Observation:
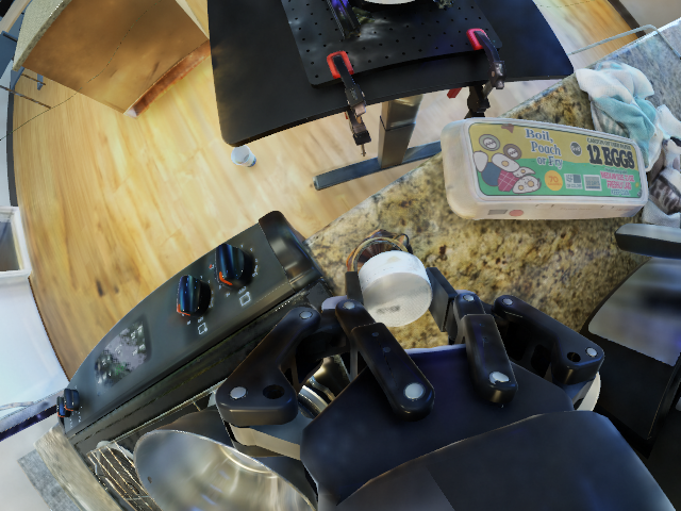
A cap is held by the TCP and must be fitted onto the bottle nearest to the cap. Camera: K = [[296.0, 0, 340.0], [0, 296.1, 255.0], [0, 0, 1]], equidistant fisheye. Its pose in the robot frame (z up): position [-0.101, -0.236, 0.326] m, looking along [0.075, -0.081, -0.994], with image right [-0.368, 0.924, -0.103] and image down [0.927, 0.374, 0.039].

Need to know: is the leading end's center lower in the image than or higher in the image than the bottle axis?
Lower
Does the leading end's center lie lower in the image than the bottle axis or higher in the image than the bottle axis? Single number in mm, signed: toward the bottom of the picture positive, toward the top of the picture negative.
5.9
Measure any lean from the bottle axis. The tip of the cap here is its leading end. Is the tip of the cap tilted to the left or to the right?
The tip is tilted to the left.
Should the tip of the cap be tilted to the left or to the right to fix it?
The tip should be tilted to the right.
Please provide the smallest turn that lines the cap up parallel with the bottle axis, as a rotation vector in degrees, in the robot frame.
[17, -26, 0]
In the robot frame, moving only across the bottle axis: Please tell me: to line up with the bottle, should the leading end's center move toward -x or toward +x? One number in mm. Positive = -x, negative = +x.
3.5
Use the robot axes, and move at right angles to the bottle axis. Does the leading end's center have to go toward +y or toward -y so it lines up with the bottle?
-y
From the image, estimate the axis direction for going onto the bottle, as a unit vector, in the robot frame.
[0.00, 0.00, -1.00]
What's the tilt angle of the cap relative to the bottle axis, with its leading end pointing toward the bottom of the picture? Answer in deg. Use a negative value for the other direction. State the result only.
-30
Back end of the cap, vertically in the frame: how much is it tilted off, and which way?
30°, down
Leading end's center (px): (391, 280)
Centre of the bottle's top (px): (381, 268)
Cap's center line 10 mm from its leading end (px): (394, 291)
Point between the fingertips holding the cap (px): (391, 282)
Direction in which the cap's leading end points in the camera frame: [-0.02, -0.54, 0.84]
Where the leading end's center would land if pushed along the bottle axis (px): (390, 278)
